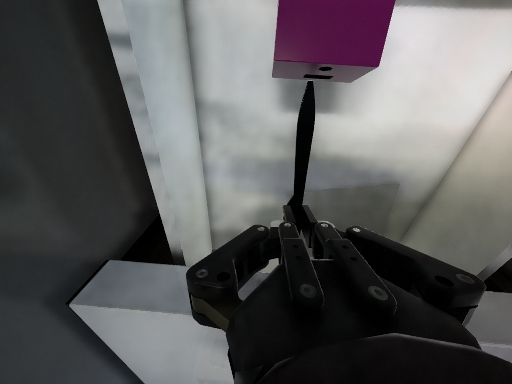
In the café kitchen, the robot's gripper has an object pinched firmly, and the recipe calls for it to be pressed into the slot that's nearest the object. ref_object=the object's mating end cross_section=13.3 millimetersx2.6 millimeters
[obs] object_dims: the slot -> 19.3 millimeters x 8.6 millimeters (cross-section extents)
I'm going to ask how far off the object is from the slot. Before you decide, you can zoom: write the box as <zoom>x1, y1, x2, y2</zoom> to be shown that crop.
<zoom>270, 50, 370, 150</zoom>
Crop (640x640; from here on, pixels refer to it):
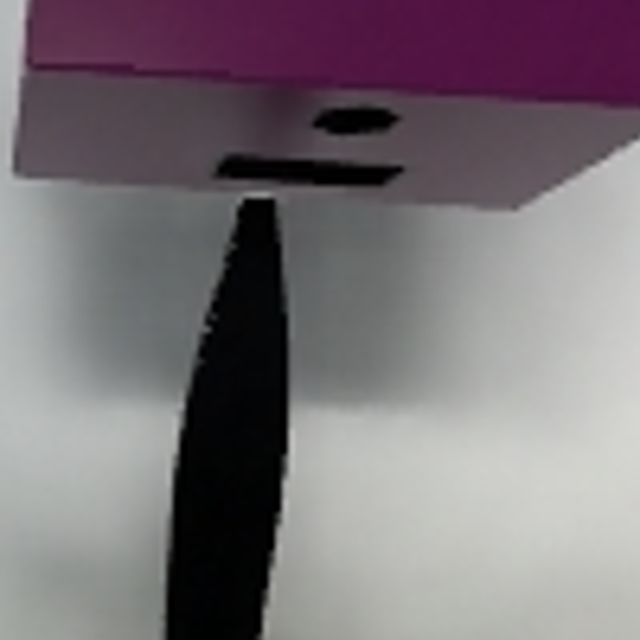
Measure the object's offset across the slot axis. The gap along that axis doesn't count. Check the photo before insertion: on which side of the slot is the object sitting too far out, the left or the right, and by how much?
The left, 4.6 mm
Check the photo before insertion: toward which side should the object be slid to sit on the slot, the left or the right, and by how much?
The right, 4.6 mm
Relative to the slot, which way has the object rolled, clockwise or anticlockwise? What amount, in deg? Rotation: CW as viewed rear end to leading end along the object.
clockwise, 2 deg
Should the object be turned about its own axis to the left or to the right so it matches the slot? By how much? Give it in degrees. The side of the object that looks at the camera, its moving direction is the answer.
left, 2 deg
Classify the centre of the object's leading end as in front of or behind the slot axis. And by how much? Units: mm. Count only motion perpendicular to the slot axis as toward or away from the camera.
Can't tell exactly from this view: somewhere between 6.0 mm in front and 4.0 mm behind. I'd look again from closer, or from another side.
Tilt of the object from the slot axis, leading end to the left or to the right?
left
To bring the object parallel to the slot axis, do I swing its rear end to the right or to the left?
left
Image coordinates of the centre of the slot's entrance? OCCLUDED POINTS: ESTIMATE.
[305, 172]
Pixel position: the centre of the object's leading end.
[258, 199]
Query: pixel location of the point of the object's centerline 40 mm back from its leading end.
[222, 568]
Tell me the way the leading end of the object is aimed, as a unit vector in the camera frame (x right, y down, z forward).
[0.01, -0.94, -0.34]
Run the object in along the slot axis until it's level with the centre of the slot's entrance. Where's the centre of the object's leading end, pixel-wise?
[261, 177]
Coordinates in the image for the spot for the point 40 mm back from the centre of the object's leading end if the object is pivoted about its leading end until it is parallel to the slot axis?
[204, 568]
